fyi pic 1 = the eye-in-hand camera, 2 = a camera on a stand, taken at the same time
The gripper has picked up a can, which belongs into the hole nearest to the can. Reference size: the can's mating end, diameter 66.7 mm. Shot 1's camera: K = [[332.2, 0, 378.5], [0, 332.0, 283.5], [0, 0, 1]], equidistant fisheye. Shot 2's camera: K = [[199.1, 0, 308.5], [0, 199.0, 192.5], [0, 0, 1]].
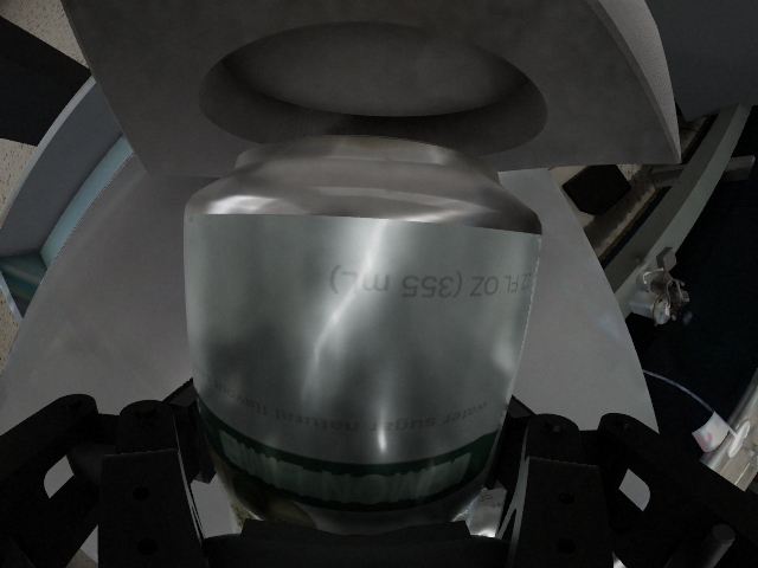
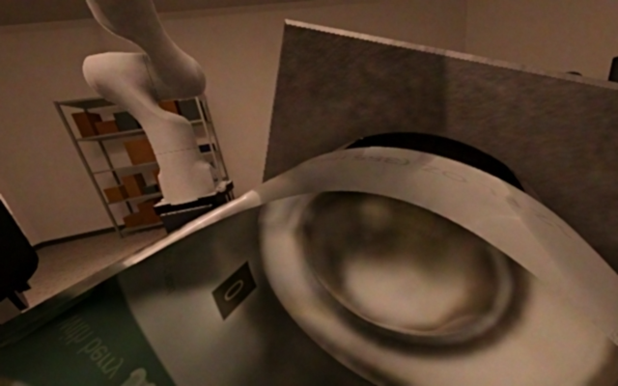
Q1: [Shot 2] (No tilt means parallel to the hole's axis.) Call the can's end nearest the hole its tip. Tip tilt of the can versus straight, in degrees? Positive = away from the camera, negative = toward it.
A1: -3°

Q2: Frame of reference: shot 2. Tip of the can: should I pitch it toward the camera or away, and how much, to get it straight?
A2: Away, 3°

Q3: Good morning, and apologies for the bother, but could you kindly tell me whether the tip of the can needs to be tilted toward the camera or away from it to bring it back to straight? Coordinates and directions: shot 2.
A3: Away
